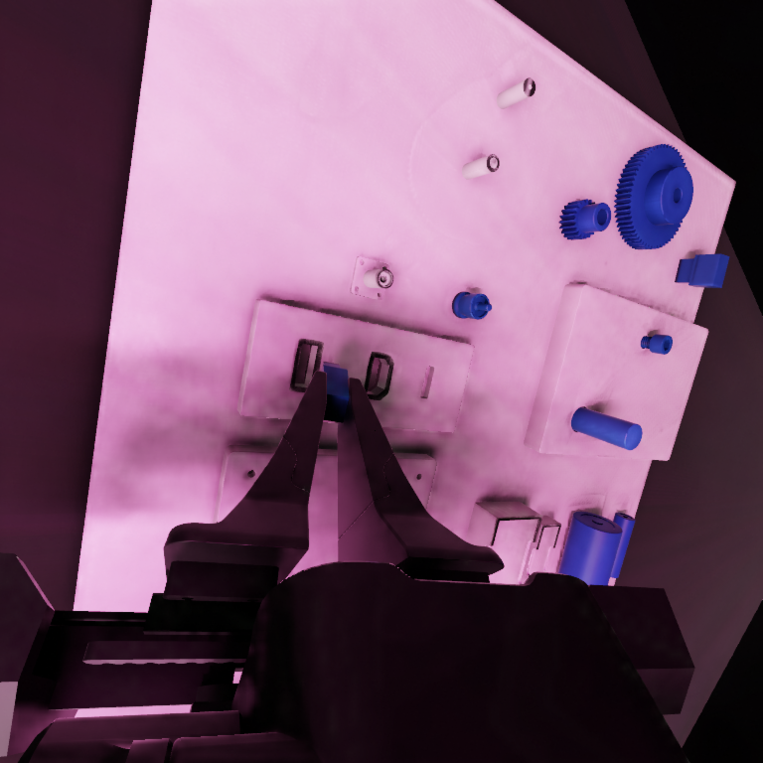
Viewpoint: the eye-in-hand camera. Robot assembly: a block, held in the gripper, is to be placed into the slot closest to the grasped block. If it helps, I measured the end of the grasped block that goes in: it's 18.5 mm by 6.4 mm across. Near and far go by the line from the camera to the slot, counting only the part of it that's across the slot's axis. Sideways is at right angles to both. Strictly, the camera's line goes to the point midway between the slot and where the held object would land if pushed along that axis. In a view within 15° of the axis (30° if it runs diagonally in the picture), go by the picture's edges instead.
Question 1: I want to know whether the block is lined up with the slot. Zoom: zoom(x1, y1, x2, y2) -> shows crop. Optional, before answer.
zoom(250, 310, 380, 440)
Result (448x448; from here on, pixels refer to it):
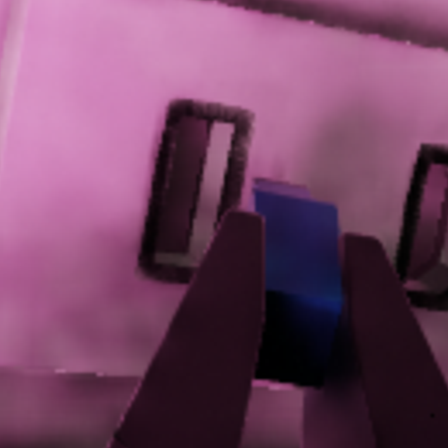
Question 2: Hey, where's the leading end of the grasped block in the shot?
(263, 255)
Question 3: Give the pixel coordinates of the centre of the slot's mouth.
(194, 193)
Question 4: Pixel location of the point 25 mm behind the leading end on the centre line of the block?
(288, 333)
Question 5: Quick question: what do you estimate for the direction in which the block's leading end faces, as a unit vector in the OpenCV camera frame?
[-0.22, -0.32, 0.92]
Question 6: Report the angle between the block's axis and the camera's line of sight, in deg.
19.9°
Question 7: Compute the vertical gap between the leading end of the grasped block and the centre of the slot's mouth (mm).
20.4 mm
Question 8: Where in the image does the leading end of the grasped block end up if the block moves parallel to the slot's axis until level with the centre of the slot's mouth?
(208, 221)
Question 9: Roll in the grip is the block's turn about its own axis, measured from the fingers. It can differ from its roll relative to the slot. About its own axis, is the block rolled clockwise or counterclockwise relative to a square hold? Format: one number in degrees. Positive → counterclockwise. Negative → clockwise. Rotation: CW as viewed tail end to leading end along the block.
0.4
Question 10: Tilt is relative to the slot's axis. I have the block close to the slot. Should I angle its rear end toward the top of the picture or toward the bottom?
Top
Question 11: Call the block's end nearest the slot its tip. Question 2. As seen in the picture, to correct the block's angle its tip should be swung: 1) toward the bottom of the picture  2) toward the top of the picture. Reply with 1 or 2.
1
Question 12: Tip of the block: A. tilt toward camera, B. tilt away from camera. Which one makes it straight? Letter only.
A
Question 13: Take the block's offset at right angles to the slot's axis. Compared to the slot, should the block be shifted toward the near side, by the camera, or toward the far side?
Toward the near side, 3.5 mm.
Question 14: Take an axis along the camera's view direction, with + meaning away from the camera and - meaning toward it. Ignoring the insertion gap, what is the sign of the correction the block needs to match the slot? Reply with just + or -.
-
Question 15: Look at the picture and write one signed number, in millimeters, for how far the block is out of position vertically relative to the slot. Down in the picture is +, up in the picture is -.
+2.1 mm
